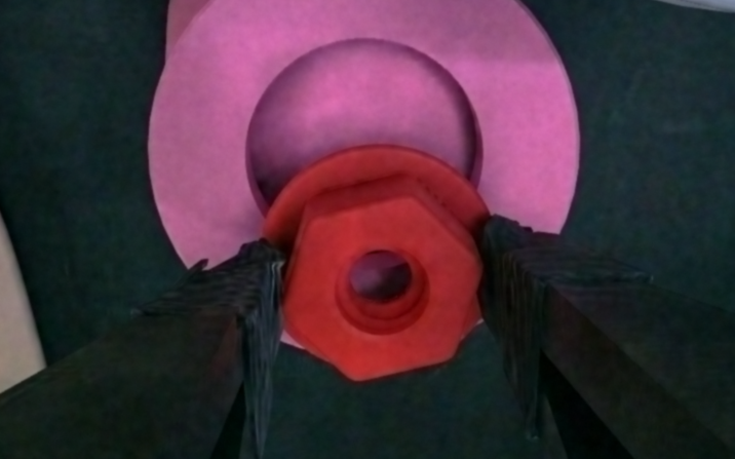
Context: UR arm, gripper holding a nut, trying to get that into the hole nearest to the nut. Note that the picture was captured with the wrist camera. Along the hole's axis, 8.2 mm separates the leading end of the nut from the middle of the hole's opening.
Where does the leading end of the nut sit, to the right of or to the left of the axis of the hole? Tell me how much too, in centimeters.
right, 0.03 cm

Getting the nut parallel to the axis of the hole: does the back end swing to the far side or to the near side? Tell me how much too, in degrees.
near side, 2°

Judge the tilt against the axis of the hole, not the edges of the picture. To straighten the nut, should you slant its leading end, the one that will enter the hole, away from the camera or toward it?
away

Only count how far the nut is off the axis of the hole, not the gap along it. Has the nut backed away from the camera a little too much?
Yes

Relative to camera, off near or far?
Far

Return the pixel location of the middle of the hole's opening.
[364, 157]

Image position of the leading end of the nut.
[378, 258]

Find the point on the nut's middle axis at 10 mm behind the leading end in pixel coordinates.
[381, 283]

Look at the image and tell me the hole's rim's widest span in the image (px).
238 px

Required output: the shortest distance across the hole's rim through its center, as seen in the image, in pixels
230 px

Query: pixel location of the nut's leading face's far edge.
[391, 367]

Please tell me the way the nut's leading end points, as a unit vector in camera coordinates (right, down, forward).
[-0.01, -0.26, 0.97]

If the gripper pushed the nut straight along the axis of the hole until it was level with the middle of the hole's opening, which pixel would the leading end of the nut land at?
[376, 241]

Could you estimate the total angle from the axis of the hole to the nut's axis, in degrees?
2°
